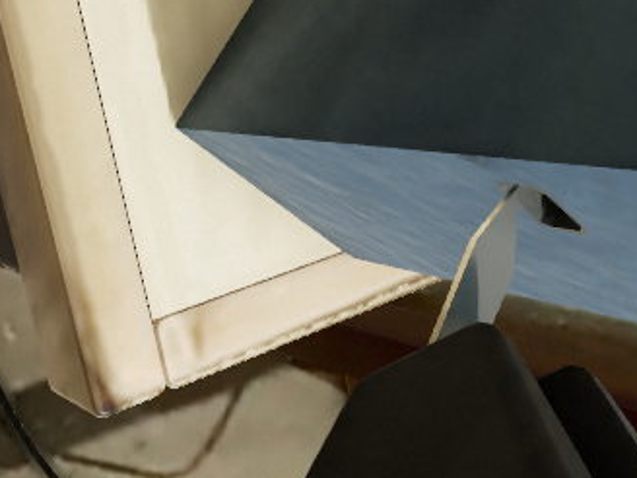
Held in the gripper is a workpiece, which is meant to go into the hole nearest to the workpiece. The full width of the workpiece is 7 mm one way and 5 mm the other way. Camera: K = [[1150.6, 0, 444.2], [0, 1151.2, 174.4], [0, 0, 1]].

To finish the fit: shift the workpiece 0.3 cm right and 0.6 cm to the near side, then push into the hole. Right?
No. That move goes the wrong way. Tilt the workpiece's tail end 5.1 deg left and 11.9 deg to the far side, pivoting on its leading end. Move the workpiece 0.3 cm right and 0.6 cm to the far side. Then push it straight in.
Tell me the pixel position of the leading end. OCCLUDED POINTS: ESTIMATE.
(516, 185)
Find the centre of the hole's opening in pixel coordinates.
(542, 208)
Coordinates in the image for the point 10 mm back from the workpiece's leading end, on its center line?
(482, 273)
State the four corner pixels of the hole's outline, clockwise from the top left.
(499, 185), (540, 190), (586, 232), (544, 225)
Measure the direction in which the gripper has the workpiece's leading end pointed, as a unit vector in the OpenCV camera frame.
[0.35, -0.80, 0.49]
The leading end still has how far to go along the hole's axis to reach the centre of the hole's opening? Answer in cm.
0.1 cm
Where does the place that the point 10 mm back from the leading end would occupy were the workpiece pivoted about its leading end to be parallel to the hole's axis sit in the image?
(470, 276)
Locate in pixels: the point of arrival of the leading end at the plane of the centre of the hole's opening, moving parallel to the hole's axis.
(521, 177)
